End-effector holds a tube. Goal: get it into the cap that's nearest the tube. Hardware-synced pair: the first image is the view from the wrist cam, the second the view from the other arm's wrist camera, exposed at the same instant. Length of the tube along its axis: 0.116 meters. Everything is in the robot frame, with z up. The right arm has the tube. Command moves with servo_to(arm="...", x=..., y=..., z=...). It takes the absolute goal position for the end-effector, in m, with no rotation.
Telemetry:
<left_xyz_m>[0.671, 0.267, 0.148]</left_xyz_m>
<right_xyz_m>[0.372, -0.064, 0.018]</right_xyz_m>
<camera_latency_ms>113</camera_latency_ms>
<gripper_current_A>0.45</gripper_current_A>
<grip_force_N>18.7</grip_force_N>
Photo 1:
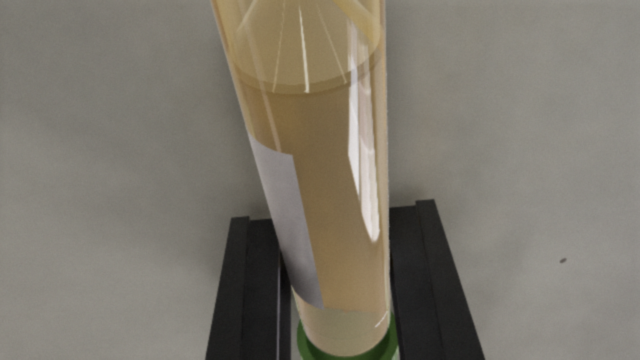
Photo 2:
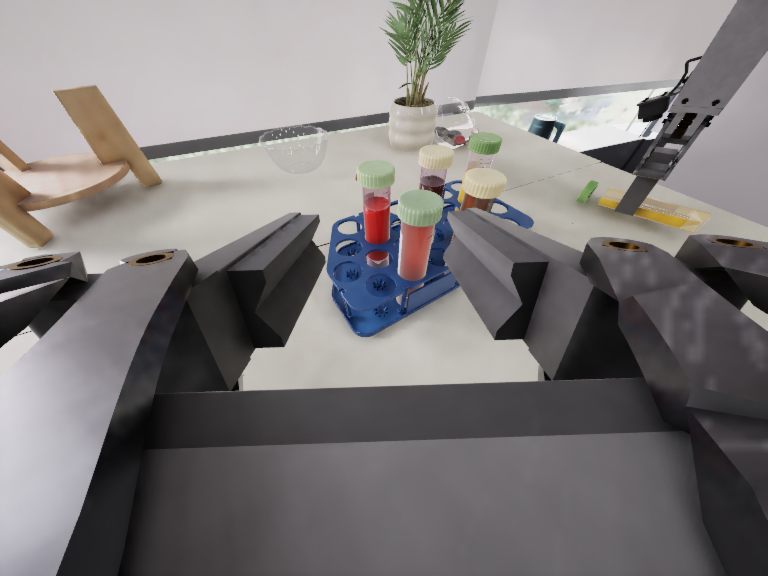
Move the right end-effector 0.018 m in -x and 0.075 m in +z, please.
servo_to(arm="right", x=0.354, y=-0.064, z=0.093)
